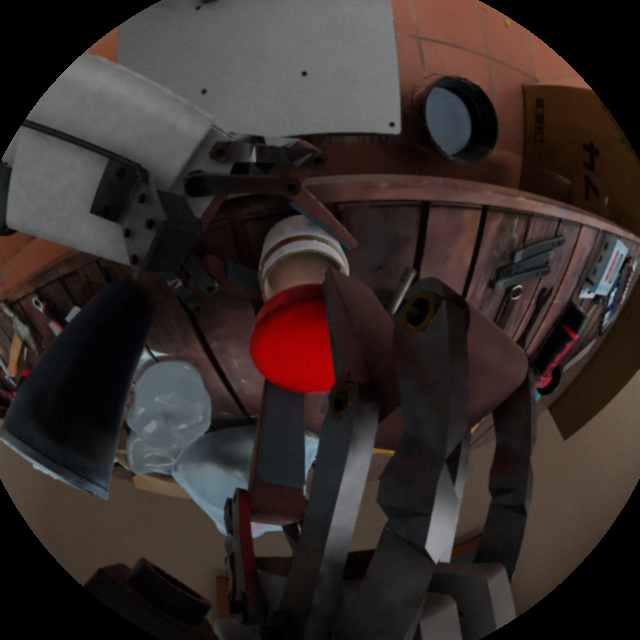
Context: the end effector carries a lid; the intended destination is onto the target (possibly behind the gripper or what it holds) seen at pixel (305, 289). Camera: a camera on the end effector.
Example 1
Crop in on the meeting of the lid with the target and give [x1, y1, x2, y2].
[230, 230, 430, 430]
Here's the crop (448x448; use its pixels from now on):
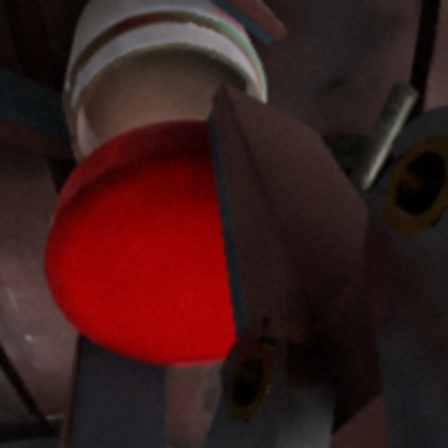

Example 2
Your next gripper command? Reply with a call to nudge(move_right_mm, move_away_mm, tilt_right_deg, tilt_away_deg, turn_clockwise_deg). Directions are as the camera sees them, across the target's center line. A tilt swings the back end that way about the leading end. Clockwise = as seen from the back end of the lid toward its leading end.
nudge(0.0, -4.4, 2, 6, 0)
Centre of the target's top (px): (169, 133)
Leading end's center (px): (184, 238)
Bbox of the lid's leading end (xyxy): [53, 119, 313, 327]
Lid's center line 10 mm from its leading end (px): (186, 268)
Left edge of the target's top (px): (71, 147)
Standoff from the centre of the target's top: 3.42 cm
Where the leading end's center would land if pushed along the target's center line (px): (171, 147)
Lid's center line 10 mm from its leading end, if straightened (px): (189, 272)
